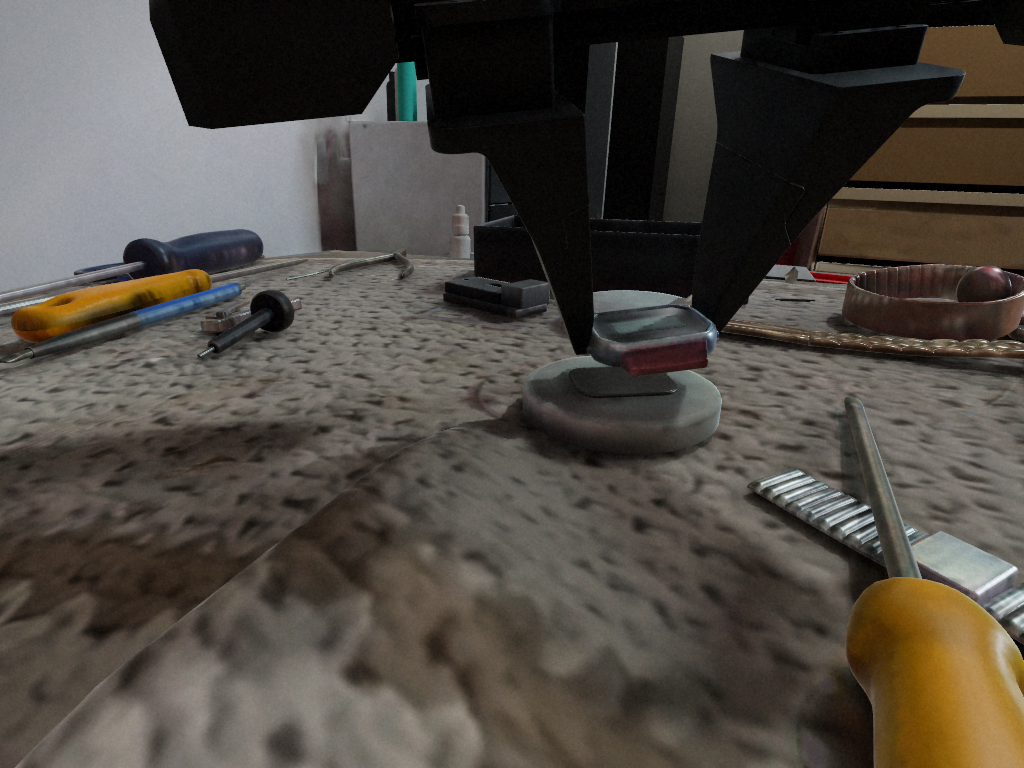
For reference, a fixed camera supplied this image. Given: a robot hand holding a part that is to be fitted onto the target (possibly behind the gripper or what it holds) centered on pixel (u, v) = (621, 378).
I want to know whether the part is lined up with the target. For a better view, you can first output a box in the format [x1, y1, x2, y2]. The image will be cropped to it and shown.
[530, 190, 800, 460]
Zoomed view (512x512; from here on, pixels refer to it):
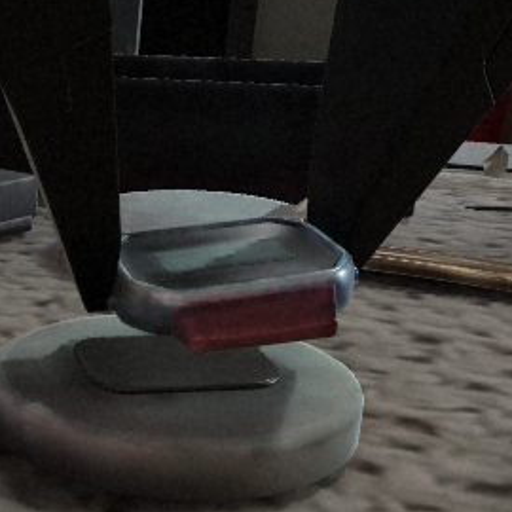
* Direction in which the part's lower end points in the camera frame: [0.08, 0.90, 0.43]

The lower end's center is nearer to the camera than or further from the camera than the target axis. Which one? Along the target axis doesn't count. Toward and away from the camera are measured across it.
Further

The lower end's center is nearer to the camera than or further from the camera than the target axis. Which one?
Further
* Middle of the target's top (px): (173, 358)
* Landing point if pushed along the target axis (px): (216, 352)

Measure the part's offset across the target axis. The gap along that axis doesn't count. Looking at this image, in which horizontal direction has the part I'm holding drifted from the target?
To the right.

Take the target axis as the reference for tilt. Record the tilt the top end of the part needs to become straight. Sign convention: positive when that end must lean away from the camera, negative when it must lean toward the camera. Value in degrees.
5.7°

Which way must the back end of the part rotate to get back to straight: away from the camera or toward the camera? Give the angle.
Away from the camera, 5.7°
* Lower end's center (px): (221, 296)

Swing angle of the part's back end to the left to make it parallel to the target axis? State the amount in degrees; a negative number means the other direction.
-3.8

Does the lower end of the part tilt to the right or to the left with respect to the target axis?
Right
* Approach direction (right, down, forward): [0.00, 0.93, 0.36]
